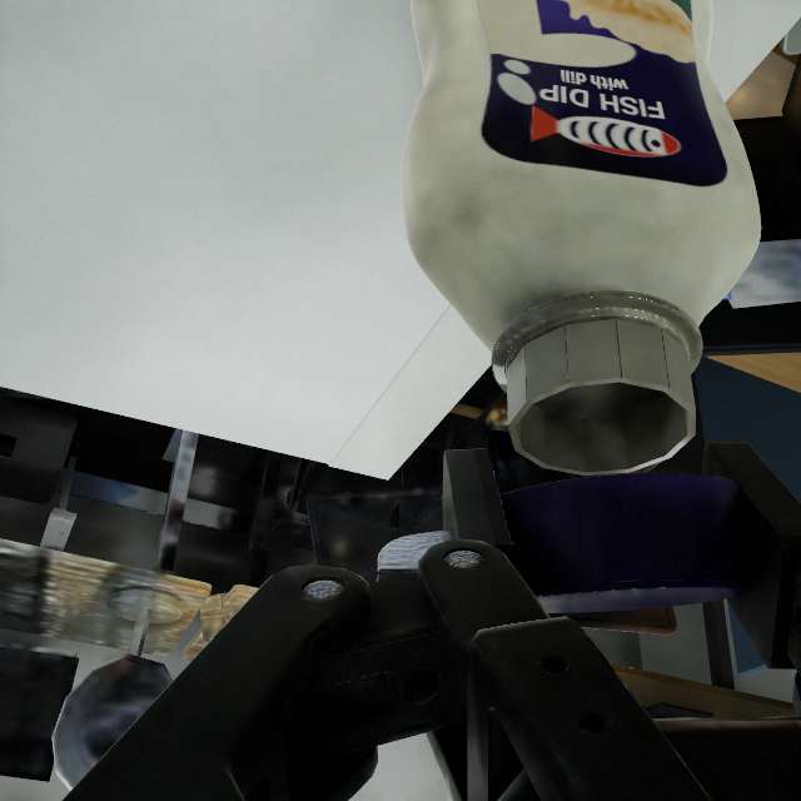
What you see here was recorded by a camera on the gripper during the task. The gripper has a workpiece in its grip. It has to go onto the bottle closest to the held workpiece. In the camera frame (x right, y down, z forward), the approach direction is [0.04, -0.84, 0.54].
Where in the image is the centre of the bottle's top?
(601, 430)
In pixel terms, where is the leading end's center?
(607, 497)
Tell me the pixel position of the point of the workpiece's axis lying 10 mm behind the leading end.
(612, 558)
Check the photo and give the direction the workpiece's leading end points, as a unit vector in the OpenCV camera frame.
[-0.03, -0.96, 0.29]
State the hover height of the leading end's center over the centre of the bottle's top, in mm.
21.4 mm
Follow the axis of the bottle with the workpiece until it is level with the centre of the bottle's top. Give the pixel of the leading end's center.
(598, 389)
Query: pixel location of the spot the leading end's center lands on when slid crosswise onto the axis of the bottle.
(610, 534)
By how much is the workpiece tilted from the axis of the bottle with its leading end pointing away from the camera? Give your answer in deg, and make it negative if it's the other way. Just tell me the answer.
-16
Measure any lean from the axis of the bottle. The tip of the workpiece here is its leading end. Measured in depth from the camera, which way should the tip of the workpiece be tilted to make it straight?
Away from the camera
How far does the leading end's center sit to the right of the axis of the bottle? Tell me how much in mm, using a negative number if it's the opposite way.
-0.1
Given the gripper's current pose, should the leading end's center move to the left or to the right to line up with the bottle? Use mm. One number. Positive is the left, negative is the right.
-0.1
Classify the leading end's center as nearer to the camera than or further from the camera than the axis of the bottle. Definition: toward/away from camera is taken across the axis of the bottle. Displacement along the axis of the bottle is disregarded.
nearer
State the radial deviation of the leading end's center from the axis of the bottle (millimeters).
14.3 mm
